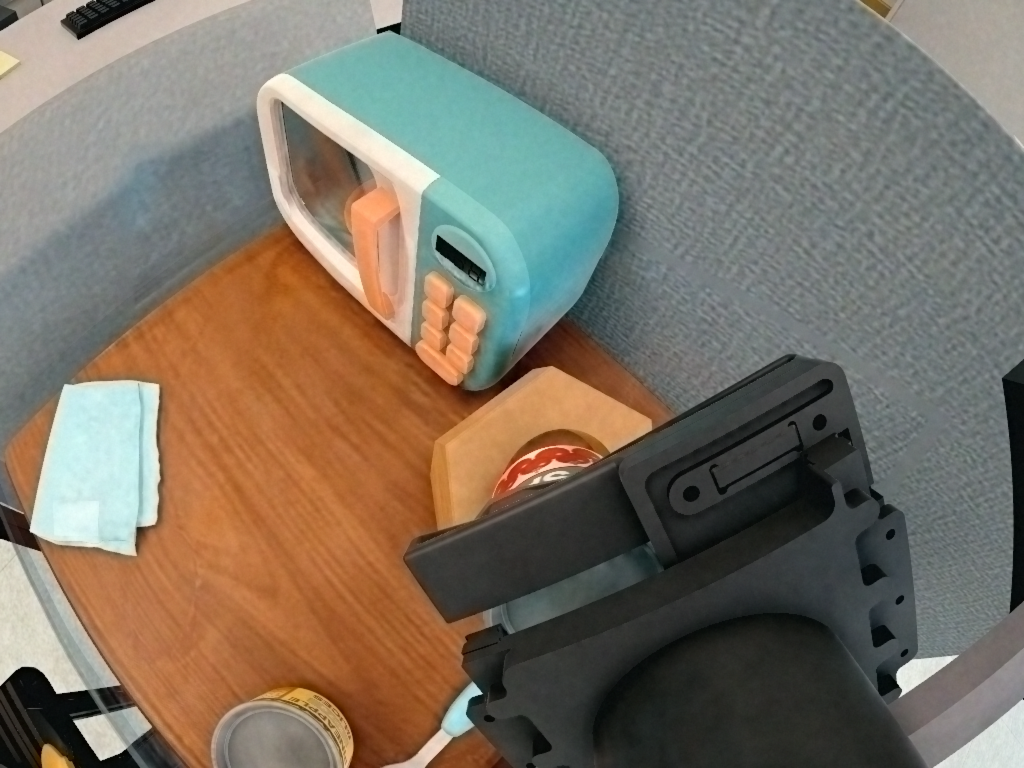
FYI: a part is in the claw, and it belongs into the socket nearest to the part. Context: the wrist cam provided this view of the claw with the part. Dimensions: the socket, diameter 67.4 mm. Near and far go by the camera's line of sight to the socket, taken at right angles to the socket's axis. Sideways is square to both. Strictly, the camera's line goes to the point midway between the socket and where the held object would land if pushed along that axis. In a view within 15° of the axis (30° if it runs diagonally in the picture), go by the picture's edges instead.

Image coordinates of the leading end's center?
(560, 511)
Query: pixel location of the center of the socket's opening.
(563, 496)
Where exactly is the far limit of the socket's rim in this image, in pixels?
(615, 518)
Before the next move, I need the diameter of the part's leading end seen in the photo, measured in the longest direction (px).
139 px
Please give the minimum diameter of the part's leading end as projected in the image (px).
125 px
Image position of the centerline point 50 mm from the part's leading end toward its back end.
(575, 564)
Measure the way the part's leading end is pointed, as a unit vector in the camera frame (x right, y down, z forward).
[-0.02, -0.16, 0.99]
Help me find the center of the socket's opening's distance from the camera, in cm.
25.4 cm
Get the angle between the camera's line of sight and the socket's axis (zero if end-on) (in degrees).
27°
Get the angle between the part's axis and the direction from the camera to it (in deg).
25°
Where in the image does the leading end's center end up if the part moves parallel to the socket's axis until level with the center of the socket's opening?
(547, 505)
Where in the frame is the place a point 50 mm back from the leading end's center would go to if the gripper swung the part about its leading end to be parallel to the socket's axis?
(616, 536)
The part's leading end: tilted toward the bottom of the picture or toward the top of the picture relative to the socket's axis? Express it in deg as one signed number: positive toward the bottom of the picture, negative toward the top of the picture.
-18
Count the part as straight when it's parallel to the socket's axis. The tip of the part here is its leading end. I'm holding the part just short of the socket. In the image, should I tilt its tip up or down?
Down
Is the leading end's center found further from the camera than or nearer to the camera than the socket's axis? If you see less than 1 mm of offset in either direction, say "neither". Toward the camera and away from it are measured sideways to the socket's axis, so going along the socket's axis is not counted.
Nearer
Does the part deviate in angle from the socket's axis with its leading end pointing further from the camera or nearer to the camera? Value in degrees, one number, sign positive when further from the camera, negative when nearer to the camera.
+12
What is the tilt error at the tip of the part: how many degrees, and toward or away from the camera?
12° away from the camera
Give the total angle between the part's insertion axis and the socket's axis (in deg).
22°
